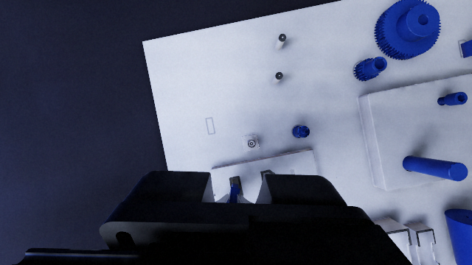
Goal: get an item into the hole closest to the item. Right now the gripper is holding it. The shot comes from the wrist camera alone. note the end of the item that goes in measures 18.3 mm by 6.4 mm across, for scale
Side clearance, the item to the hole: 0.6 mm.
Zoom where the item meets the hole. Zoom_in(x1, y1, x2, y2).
zoom_in(190, 160, 290, 260)
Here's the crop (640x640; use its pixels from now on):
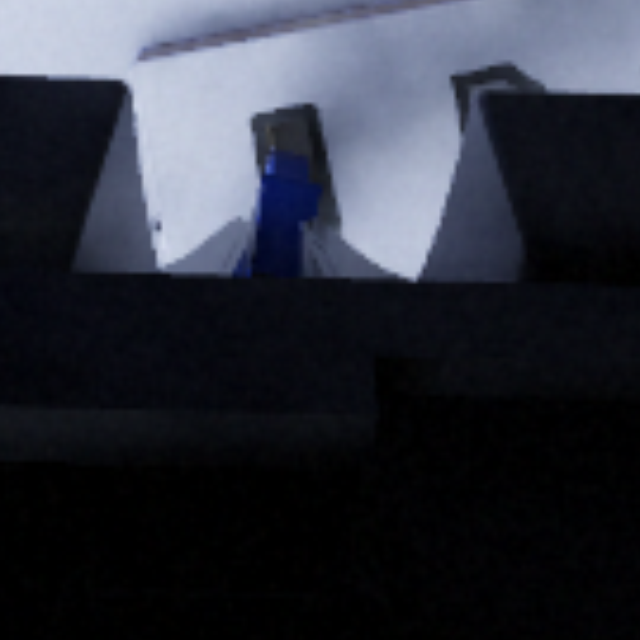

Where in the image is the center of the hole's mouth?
[295, 176]

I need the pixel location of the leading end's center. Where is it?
[277, 199]

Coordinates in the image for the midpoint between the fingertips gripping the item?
[272, 242]

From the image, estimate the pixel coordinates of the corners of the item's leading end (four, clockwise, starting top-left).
[272, 148], [309, 156], [282, 249], [246, 241]

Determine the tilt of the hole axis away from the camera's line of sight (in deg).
20 degrees

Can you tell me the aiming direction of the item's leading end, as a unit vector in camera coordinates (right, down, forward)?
[0.01, -0.21, 0.98]

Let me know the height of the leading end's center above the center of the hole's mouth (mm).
3.1 mm

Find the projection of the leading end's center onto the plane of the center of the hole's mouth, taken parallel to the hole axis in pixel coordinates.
[277, 192]

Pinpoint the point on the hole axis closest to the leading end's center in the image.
[295, 183]

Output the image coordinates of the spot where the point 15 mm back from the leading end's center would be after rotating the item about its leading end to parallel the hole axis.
[274, 237]

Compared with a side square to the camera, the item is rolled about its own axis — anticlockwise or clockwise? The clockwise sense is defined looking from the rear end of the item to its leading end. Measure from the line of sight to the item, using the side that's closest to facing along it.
Clockwise

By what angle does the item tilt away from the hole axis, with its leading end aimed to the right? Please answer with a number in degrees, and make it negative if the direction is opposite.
-1

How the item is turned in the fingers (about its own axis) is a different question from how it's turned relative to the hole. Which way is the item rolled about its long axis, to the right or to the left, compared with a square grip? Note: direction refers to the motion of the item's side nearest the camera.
Right

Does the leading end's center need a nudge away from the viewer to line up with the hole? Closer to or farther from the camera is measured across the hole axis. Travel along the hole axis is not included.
No

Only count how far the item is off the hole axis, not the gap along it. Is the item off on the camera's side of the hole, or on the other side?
the other side

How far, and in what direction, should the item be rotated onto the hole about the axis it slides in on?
25 degrees counterclockwise

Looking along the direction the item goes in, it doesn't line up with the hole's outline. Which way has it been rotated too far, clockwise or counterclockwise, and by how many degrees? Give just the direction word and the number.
clockwise 25

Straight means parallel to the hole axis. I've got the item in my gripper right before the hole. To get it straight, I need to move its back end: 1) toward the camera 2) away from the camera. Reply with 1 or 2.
1

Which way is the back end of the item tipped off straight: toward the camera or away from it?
The back end is tipped away from the camera.
